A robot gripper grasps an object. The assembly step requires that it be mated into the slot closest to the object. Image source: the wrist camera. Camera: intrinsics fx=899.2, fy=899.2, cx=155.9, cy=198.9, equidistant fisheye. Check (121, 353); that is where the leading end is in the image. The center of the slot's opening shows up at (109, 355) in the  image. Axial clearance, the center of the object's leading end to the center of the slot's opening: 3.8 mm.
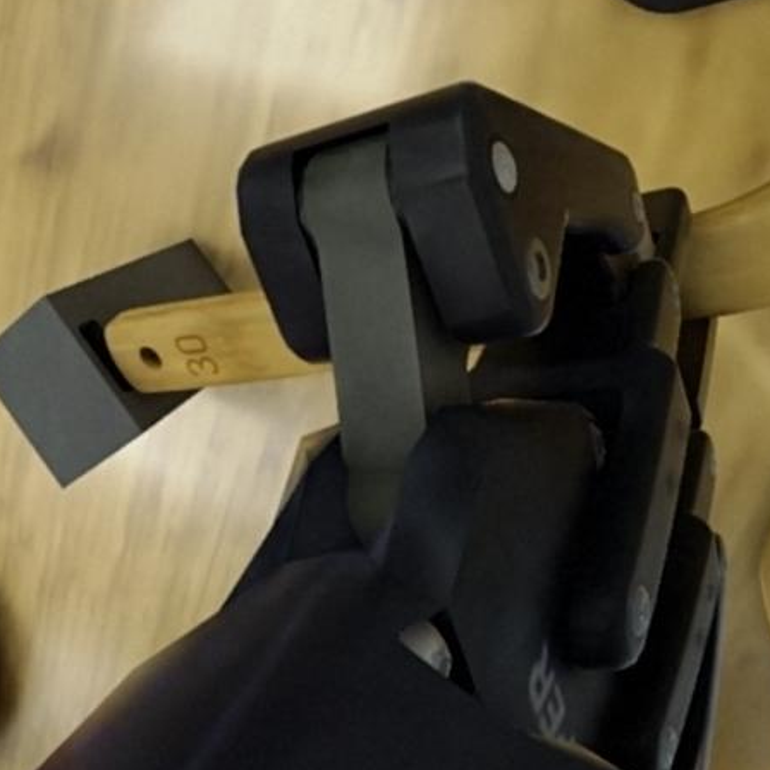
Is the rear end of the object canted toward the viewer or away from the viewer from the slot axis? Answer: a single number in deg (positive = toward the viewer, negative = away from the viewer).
19

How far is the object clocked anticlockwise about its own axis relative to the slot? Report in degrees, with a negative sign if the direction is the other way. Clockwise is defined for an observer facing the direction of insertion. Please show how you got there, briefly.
Across its leading end, its midline runs from (109, 331) to (133, 375)
Matched to the slot, that would run from (112, 329) to (129, 377)
So it's rolled about 11° anticlockwise
=> 11

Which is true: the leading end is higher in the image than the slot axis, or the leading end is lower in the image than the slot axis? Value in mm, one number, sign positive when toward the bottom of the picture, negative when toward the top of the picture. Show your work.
Leading end at (121, 353), slot at (109, 355)
Gap along the axis ≈ 3.8 mm
Pushed straight in, it lands at (113, 360)
Its miss has a component of 6.1 px toward the bottom of the picture
Scale that way ≈ 3.31 px/mm
Offset = 6.1 / 3.31 = 1.8 mm
=> 1.8
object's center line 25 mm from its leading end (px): (180, 345)
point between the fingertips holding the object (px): (648, 264)
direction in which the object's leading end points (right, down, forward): [-0.69, 0.21, 0.69]
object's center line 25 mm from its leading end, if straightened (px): (177, 308)
